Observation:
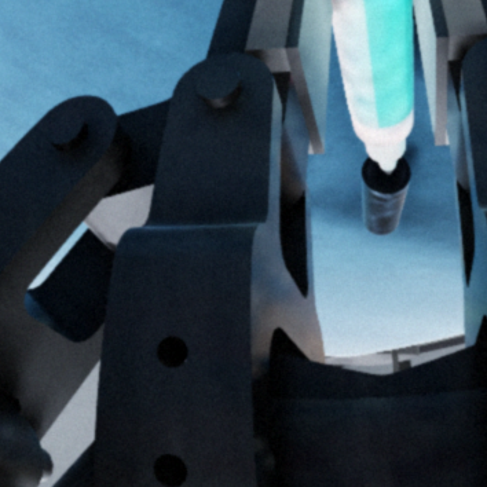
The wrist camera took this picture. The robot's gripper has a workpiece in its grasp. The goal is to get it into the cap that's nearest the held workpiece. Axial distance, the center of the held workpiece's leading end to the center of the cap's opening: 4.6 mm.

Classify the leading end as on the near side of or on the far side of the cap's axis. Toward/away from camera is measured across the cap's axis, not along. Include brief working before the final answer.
Leading end at [388, 171], cap at [386, 171]
Gap along the axis ≈ 4.6 mm
Pushed straight in, it lands at [388, 178]
Its miss has a component of 5.9 px to the near side
Scale that way ≈ 2.69 px/mm
Offset = 5.9 / 2.69 = 2.2 mm
Answer: Near side
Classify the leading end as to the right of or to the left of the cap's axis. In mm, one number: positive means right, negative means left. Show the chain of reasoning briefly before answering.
Leading end at [388, 171], cap at [386, 171]
Gap along the axis ≈ 4.6 mm
Pushed straight in, it lands at [388, 178]
Its miss has a component of 2.4 px right
Scale that way ≈ 3.07 px/mm
Offset = 2.4 / 3.07 = 0.8 mm
Answer: +0.8
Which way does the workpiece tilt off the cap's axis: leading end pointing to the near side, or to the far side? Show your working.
Leading end at [388, 171]
50 mm back along its center line: [378, 83]
If it were straight, that would be at [400, 77]
The difference has a component of 7.0 px to the near side
At about 3.29 px/mm, that's 7.0 / 3.29 = 2.1 mm
Its back end leans asin(2.1 / 50) = 2° that way, so its leading end points to the far side
Answer: Far side
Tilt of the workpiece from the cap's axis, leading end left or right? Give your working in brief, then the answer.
Leading end at [388, 171]
50 mm back along its center line: [378, 83]
If it were straight, that would be at [400, 77]
The difference has a component of 20.7 px left
At about 4.13 px/mm, that's 20.7 / 4.13 = 5.0 mm
Its back end leans asin(5.0 / 50) = 6° that way, so its leading end points right
Answer: Right
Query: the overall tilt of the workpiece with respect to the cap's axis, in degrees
6 deg
